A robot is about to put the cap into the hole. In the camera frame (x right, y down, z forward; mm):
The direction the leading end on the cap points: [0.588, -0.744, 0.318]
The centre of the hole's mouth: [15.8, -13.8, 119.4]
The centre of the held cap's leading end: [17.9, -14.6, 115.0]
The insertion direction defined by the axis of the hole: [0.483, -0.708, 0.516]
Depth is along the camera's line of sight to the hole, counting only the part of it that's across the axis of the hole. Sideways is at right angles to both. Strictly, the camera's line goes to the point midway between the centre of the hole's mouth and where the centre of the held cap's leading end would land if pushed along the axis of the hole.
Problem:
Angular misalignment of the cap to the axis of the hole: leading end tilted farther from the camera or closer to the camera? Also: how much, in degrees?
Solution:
closer, 12°
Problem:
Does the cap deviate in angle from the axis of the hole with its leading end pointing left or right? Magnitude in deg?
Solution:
right, 5°
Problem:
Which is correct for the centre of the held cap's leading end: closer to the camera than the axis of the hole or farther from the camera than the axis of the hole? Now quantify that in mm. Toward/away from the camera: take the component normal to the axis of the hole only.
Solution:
closer, 5 mm
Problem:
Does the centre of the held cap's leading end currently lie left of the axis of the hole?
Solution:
no
